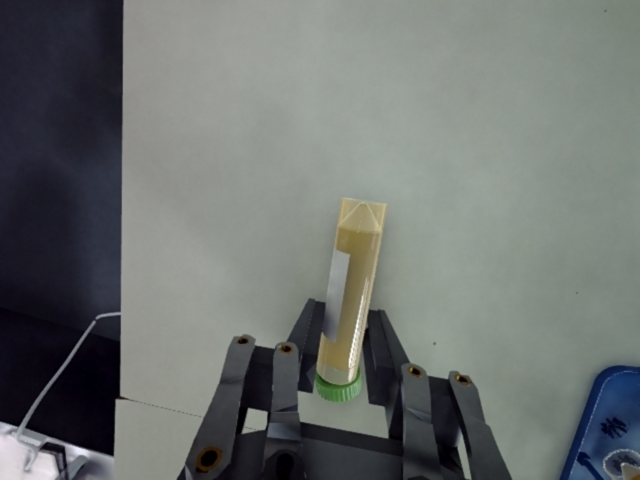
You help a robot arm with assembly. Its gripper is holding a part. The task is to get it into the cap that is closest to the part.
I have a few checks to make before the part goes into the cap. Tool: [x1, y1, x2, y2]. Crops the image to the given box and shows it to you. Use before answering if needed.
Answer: [160, 190, 430, 460]
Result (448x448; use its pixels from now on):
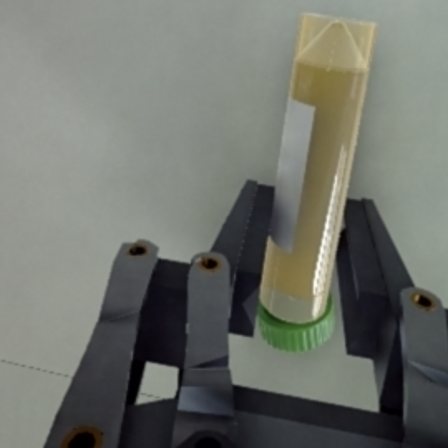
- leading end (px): (292, 298)
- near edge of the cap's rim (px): (296, 324)
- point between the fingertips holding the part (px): (305, 216)
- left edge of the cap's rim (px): (262, 304)
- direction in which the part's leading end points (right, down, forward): [-0.13, 0.97, 0.21]
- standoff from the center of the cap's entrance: 10 mm
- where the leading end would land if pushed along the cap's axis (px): (294, 320)
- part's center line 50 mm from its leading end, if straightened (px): (280, 185)
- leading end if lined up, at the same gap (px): (291, 280)
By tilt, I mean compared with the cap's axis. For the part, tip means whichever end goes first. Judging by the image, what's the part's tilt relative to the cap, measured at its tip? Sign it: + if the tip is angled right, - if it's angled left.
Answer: -14°
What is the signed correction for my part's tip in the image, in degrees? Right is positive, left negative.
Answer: 14°
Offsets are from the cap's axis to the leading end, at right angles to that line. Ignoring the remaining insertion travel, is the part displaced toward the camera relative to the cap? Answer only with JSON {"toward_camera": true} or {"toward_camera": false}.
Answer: {"toward_camera": true}
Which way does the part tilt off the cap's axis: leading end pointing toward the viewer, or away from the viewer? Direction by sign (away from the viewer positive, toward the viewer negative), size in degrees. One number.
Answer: 2
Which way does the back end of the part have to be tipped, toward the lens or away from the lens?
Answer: Away from the lens
